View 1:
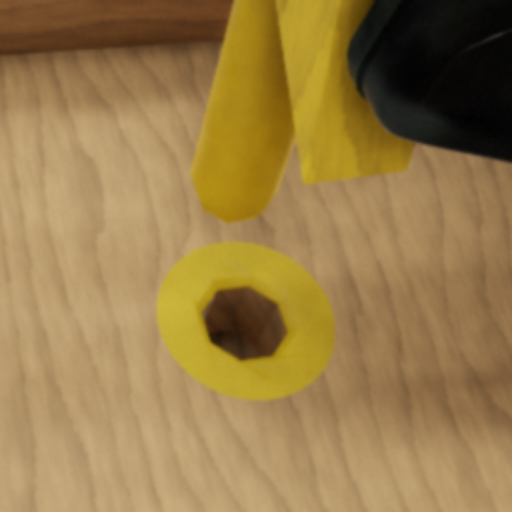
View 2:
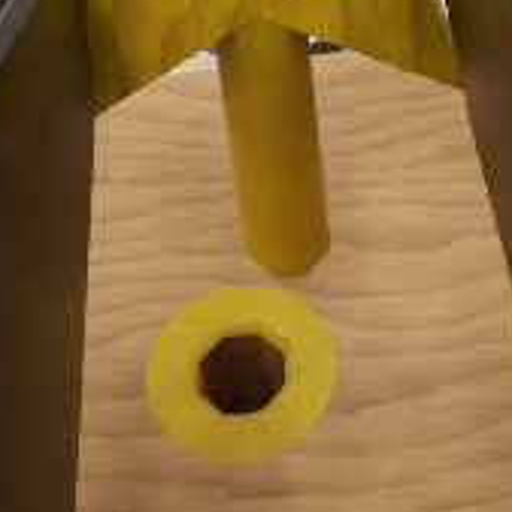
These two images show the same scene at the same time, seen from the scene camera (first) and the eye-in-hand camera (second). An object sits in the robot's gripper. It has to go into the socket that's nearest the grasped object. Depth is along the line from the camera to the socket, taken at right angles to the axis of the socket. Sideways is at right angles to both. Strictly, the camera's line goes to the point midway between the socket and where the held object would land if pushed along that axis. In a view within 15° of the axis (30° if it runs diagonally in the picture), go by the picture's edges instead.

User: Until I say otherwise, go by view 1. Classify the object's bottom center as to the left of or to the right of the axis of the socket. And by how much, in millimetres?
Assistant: 8 mm left
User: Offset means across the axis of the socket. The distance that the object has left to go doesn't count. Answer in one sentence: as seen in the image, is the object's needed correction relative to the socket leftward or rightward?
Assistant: Its needed correction is rightward.
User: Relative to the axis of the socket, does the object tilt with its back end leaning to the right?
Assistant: no
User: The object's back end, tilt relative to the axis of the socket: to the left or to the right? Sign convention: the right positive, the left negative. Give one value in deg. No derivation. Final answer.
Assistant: -3
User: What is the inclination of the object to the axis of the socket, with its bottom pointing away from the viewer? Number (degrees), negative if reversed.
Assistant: -2
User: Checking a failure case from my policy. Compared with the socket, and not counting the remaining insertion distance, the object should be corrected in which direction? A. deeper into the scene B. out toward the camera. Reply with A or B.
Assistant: B
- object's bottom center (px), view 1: x=229, y=197
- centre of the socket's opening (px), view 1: x=247, y=318
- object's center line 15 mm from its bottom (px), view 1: x=256, y=110
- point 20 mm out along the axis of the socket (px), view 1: x=290, y=230
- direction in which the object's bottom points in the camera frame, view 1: [-0.13, 0.51, 0.85]
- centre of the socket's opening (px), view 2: x=240, y=367
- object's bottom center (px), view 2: x=289, y=253
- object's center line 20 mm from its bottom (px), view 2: x=273, y=130
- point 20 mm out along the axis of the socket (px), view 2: x=210, y=260
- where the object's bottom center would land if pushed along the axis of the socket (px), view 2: x=308, y=333
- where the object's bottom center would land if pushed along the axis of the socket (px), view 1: x=202, y=265
